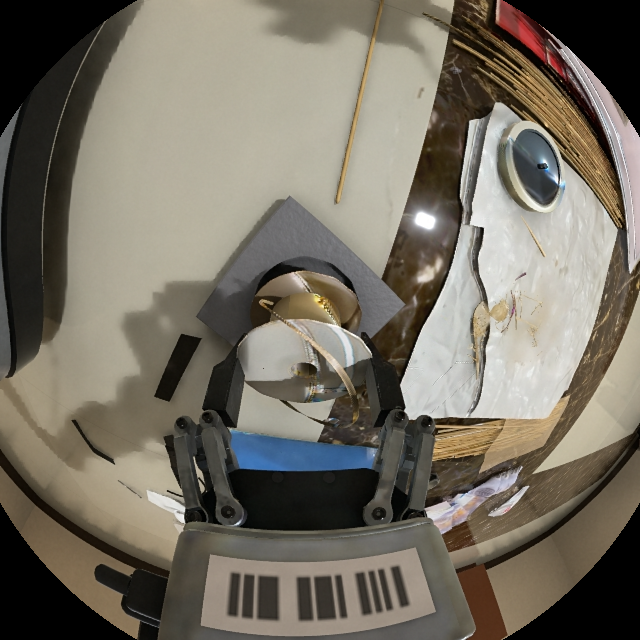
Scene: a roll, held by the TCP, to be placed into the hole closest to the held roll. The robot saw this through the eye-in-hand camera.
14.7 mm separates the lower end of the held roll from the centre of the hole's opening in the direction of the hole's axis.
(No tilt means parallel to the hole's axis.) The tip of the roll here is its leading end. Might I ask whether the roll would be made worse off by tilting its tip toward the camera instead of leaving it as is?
Yes
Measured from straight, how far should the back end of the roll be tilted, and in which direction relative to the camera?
20°, toward the camera
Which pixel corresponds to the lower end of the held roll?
(305, 319)
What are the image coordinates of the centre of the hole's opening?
(305, 310)
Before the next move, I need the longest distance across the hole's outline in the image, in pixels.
108 px
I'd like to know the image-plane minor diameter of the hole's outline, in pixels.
100 px
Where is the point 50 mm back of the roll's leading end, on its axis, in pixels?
(304, 380)
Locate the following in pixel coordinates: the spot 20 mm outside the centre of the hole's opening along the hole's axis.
(304, 321)
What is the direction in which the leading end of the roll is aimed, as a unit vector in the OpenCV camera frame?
[-0.02, -0.68, 0.74]
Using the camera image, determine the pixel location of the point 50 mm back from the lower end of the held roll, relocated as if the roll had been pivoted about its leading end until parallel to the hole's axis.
(304, 356)
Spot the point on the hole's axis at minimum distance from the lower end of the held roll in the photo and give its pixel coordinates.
(304, 318)
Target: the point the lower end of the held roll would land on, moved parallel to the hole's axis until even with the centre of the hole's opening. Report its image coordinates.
(306, 311)
